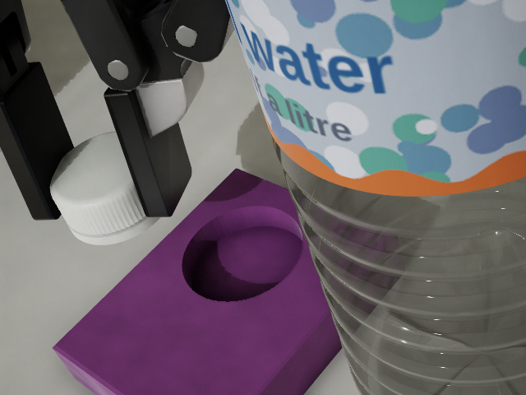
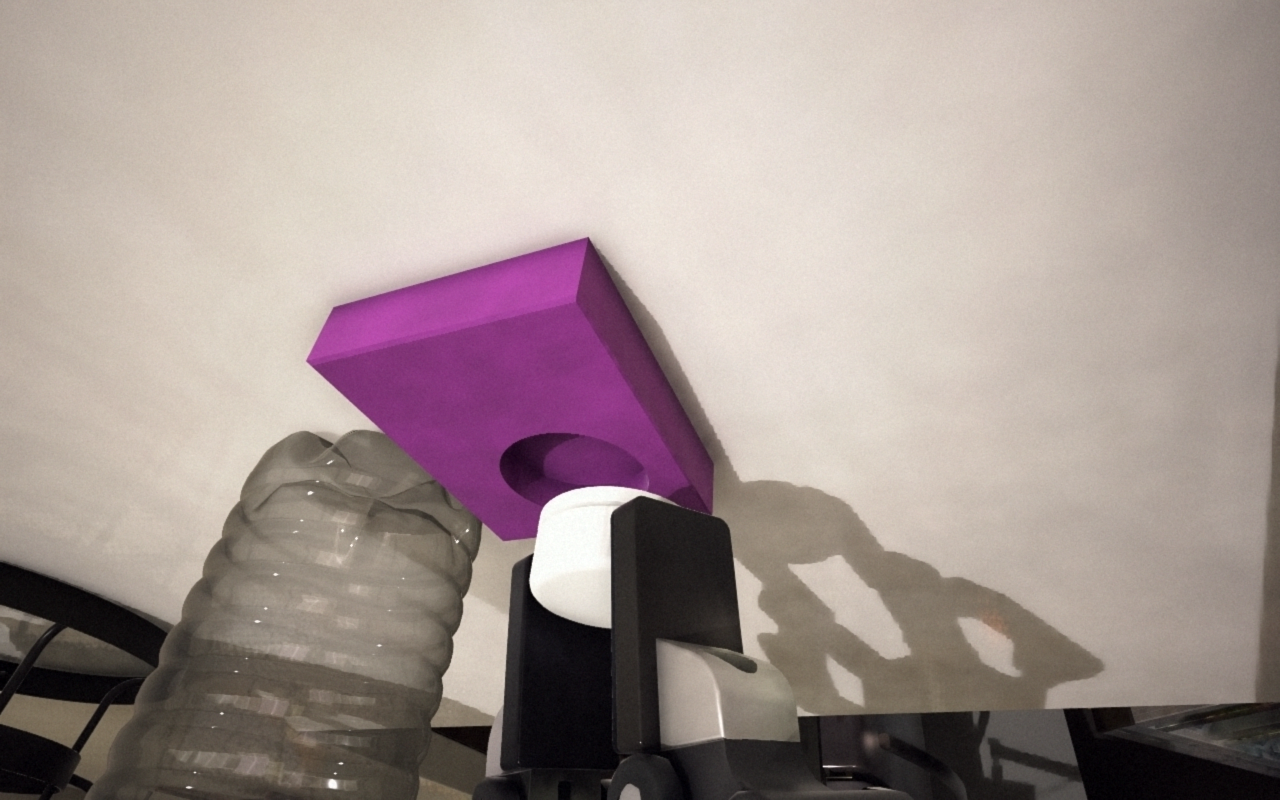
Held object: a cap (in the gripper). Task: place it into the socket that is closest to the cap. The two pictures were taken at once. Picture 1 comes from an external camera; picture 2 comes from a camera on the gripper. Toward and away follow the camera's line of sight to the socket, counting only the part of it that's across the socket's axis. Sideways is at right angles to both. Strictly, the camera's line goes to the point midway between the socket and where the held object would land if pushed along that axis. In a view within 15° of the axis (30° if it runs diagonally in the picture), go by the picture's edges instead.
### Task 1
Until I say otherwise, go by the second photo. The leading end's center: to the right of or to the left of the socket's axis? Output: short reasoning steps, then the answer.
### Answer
Leading end at [618, 527], socket at [574, 477]
Gap along the axis ≈ 25.2 mm
Pushed straight in, it lands at [631, 423]
Its miss has a component of 48.4 px to the right
Scale that way ≈ 4.38 px/mm
Offset = 48.4 / 4.38 = 11.1 mm
=> Right
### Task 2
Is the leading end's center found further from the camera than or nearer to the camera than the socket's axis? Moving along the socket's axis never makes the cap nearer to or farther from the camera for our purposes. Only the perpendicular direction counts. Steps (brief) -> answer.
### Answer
The second photo: leading end at [618, 527], socket at [574, 477]
The first photo: leading end at [120, 204], socket at [241, 251]
Let g be the gap along the axis, d the offset away from the second photo's camera, and s the offset to the right in the second photo
s ≈ 11.1 mm
In the second photo it looks 8.1 mm out along the axis: 0.85 g + 0.52 d - 0.02 s = 8.1
In the first photo it looks -25.5 mm across the axis (right is positive): 1.0 d - 0.03 s = -25.5
Solving: g = 25.2 mm, d = -25.2 mm
=> Nearer
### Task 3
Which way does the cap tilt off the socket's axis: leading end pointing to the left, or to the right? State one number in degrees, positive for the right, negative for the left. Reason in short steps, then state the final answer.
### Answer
Leading end at [618, 527]
10 mm back along its center line: [613, 575]
If it were straight, that would be at [613, 575]
The difference has a component of 0.3 px to the right
At about 5.42 px/mm, that's 0.3 / 5.42 = 0.1 mm
Its rear end leans asin(0.1 / 10) = 1° that way, so its leading end points to the left
=> -1
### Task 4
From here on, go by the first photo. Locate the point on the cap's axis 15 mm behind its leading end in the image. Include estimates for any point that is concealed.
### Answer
[99, 164]
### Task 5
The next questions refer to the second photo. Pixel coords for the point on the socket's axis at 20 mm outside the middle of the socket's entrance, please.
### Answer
[561, 552]
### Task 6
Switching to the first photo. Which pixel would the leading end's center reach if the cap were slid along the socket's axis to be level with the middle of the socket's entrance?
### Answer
[152, 263]
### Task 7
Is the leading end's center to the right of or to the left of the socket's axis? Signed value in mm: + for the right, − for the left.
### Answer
-24.8
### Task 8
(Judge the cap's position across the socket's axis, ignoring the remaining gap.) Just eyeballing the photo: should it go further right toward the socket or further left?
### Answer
It should go further right.
